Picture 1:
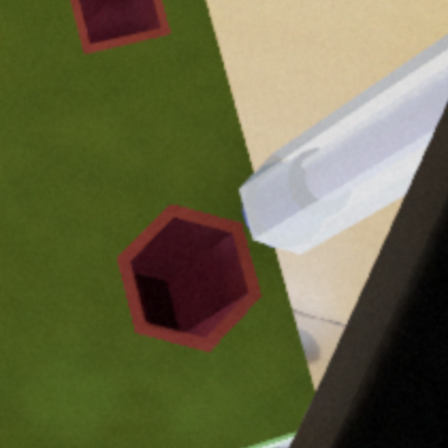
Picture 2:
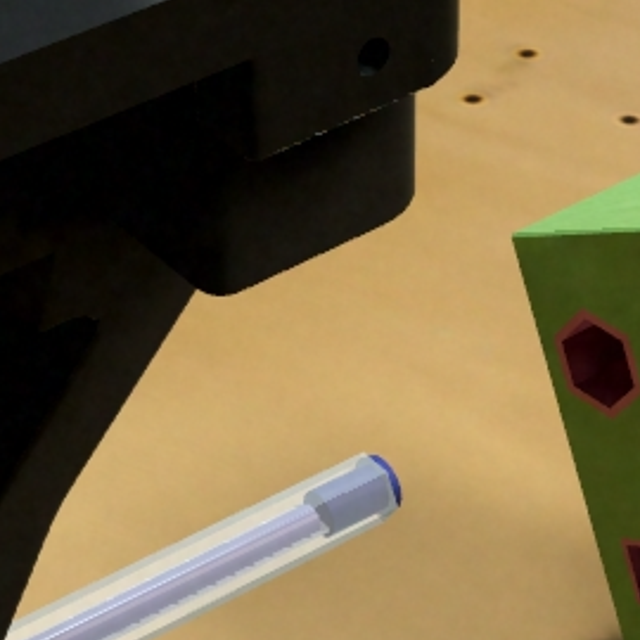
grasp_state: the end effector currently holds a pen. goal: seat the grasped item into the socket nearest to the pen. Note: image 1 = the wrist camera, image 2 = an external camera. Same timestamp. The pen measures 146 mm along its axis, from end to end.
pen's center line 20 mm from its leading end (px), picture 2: [233, 552]
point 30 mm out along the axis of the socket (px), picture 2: [413, 462]
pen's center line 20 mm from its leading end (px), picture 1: [377, 152]
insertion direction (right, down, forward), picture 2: [0.72, -0.37, 0.59]
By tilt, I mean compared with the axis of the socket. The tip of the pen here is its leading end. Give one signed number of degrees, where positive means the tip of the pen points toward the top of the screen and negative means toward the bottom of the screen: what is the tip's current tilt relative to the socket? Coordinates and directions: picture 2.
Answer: -2
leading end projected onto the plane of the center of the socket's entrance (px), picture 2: [608, 357]
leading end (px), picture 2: [383, 478]
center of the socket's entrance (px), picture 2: [597, 363]
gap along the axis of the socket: 36 mm
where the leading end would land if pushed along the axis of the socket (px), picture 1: [170, 291]
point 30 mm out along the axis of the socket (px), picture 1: [280, 212]
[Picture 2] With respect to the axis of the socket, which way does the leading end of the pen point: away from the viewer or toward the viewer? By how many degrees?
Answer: toward, 4°
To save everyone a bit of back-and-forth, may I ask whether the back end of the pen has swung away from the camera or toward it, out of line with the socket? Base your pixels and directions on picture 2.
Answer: Away
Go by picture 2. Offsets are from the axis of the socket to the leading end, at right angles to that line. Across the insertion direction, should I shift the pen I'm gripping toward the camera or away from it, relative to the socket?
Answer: I should shift it away from the camera.
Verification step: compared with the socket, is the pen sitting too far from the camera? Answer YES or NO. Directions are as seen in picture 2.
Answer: NO
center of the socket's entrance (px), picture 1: [189, 277]
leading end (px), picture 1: [280, 213]
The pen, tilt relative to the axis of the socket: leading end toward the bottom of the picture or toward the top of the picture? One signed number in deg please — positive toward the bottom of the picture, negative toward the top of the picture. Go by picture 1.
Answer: +1
